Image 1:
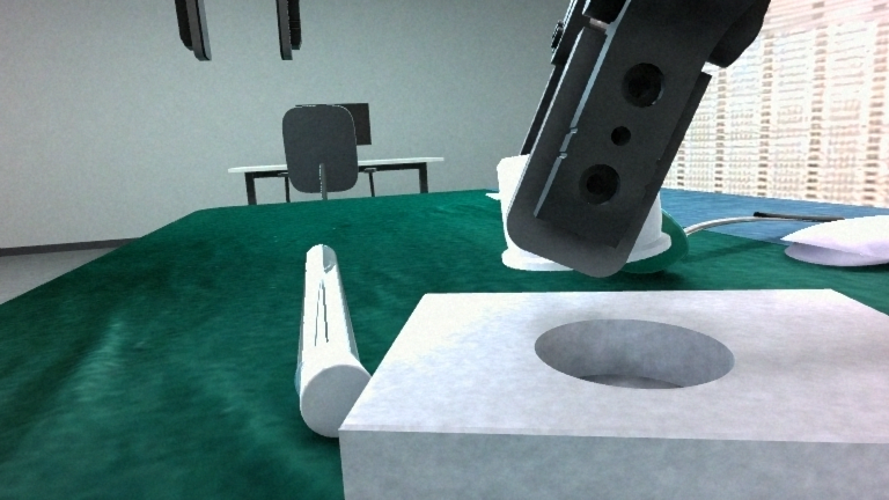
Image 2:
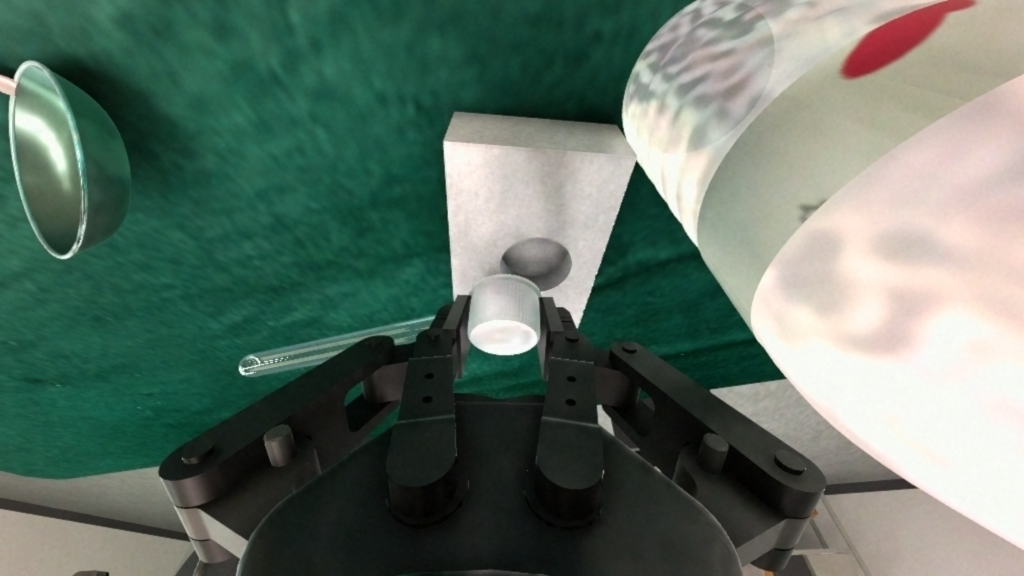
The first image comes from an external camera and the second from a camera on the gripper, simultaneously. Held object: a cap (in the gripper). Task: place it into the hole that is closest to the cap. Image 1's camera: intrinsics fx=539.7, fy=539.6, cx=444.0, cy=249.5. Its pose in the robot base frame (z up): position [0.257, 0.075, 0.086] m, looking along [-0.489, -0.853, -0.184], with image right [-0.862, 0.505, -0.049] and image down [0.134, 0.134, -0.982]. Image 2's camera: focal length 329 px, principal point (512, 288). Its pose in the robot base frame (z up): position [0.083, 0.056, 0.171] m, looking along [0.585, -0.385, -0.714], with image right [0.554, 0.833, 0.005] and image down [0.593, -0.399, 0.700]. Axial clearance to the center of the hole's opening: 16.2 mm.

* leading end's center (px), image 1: (583, 251)
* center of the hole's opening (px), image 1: (628, 348)
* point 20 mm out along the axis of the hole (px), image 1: (630, 245)
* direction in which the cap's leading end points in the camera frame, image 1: [0.15, 0.98, 0.15]
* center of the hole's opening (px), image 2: (535, 266)
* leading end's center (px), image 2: (505, 298)
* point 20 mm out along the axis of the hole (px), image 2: (538, 295)
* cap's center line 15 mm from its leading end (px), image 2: (504, 325)
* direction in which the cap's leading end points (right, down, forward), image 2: [0.02, -0.77, 0.64]
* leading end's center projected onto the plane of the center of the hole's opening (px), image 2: (505, 275)
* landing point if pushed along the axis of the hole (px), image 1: (583, 323)
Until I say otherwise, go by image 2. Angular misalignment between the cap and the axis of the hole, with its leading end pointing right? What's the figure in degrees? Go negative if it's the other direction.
1.6
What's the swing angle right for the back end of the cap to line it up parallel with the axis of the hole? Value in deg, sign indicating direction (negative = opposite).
1.6
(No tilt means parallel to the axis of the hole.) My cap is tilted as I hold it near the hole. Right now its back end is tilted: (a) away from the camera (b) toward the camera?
a
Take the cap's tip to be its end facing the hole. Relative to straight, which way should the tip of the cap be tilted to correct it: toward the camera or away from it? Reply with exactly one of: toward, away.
away
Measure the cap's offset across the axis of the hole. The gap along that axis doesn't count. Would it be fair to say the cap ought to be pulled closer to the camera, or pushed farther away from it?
pulled
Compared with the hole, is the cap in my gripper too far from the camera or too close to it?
It's too far from the camera.
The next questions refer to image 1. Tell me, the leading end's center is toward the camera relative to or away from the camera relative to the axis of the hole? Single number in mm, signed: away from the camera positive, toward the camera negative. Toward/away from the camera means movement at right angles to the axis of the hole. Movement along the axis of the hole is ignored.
13
